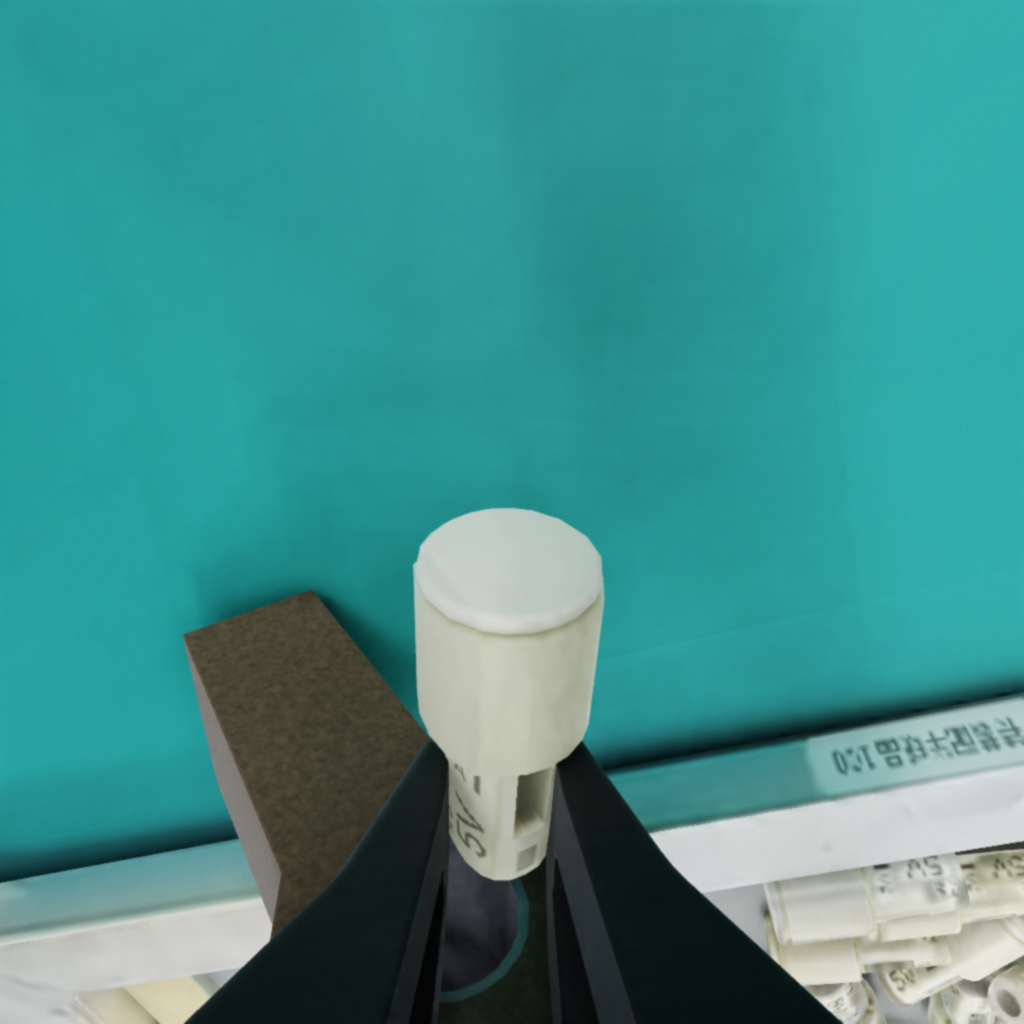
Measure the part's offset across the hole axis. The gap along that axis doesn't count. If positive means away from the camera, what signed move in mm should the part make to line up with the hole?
+2 mm
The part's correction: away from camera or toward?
Away from the camera.
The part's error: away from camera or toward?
Toward the camera.
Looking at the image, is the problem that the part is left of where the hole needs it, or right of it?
It's right of it.
